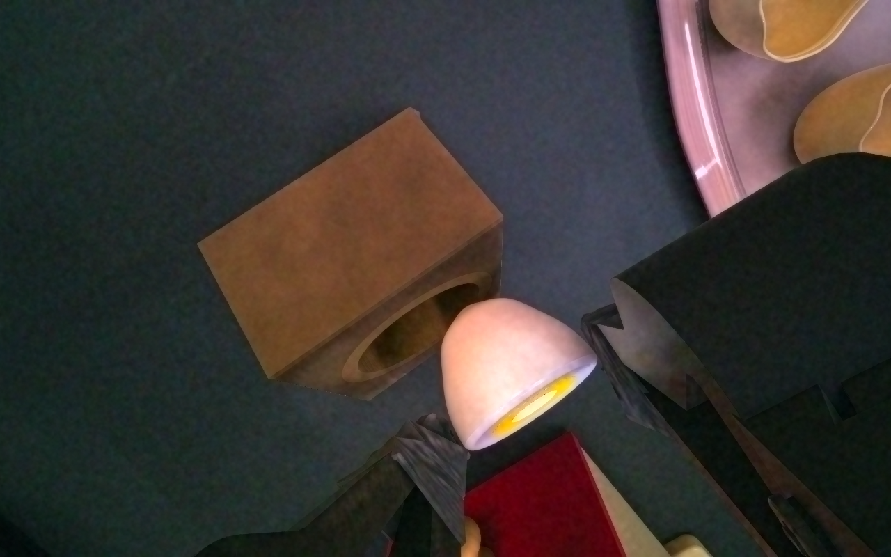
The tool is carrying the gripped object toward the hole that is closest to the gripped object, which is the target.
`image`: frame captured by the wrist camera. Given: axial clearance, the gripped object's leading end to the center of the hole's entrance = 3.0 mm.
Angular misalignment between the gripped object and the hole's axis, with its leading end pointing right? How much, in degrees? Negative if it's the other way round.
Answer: 2
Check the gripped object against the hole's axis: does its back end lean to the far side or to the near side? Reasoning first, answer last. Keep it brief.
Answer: If it were straight, the gripped object would be seen about 76° from end-on
It's seen about 67° from end-on
Its back end leans 76 - 67 = 9° to the near side, so its leading end points to the far side
Answer: near side
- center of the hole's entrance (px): [421, 329]
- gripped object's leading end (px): [466, 309]
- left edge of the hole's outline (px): [362, 372]
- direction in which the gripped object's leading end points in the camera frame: [-0.51, -0.73, 0.46]
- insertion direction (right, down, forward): [-0.57, -0.76, 0.32]
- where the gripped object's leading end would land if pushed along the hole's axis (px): [459, 300]
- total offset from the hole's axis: 13.5 mm
